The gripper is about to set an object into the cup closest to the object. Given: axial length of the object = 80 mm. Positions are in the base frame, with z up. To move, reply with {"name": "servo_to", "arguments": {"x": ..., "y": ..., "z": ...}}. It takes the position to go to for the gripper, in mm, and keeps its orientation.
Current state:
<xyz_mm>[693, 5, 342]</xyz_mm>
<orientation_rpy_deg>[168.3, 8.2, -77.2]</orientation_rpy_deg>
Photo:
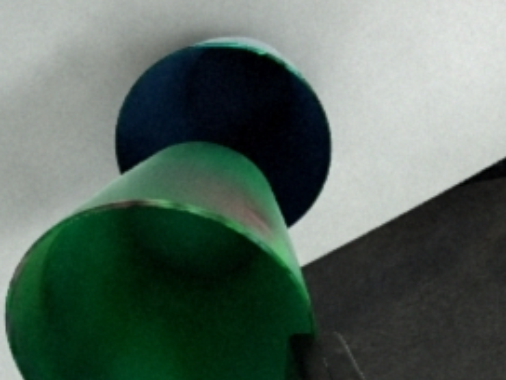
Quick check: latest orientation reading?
[168.3, 8.2, -77.2]
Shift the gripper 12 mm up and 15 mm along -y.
{"name": "servo_to", "arguments": {"x": 693, "y": -10, "z": 354}}
